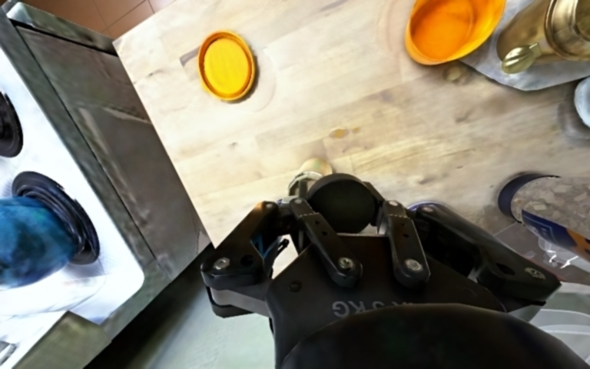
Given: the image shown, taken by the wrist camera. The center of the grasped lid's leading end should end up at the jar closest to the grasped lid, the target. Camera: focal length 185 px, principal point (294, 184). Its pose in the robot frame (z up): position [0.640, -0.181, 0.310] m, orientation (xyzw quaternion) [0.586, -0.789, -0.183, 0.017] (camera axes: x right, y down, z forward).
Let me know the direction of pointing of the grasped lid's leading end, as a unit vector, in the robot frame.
[0.12, 0.12, -0.99]

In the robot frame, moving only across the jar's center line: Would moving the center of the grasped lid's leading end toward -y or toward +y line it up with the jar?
+y

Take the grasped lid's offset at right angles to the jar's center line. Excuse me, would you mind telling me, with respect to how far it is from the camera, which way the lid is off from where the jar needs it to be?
Too near the camera

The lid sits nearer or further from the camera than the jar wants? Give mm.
Nearer, 12 mm.

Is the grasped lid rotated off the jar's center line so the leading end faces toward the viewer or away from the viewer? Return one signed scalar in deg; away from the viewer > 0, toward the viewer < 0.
-4
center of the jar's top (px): (308, 198)
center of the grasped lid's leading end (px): (337, 202)
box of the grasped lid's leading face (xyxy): [305, 172, 369, 229]
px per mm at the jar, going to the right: 1.0
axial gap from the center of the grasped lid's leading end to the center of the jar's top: 29 mm
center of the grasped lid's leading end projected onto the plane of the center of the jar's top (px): (336, 190)
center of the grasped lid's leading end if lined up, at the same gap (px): (304, 211)
